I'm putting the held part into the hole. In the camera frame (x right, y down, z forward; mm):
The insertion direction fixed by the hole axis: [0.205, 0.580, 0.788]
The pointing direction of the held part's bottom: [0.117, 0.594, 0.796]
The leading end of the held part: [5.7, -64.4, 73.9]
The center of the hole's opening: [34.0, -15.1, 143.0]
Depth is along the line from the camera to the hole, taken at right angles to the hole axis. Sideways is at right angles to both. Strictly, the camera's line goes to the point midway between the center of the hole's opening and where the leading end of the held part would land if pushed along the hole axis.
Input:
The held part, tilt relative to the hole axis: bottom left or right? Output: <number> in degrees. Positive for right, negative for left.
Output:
-5
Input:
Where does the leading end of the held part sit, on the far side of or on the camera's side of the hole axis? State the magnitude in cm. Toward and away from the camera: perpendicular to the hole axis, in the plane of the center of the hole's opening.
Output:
0.19 cm to the camera's side
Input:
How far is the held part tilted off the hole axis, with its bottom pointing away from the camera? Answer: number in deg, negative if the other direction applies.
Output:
-1
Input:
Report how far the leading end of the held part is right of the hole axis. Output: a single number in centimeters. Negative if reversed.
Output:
-1.02
